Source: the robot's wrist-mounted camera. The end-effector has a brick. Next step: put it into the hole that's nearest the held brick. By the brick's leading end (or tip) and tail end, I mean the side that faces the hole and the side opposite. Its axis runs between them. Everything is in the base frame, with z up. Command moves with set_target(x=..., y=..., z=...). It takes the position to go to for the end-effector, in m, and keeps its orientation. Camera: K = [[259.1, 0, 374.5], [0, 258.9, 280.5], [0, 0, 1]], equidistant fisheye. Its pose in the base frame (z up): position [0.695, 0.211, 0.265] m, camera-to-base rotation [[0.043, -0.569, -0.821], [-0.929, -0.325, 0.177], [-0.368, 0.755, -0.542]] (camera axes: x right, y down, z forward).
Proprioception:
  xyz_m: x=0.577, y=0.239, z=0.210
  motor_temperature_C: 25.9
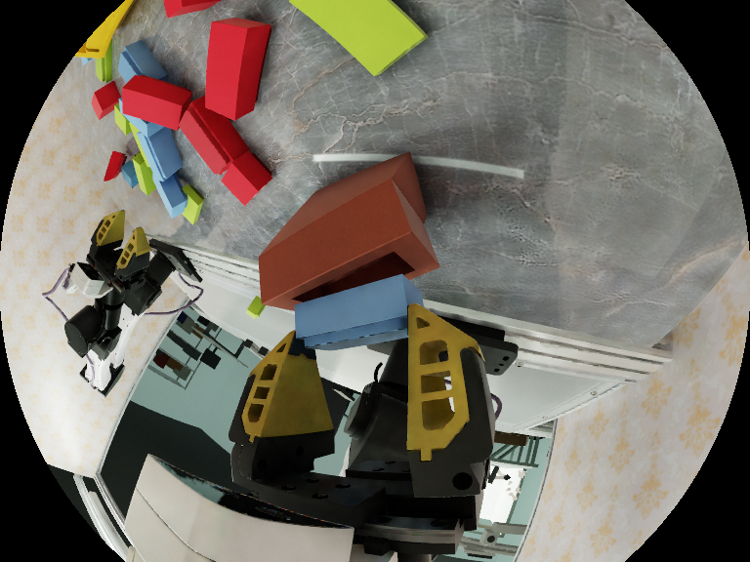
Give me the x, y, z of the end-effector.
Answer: x=0.577, y=0.239, z=0.210
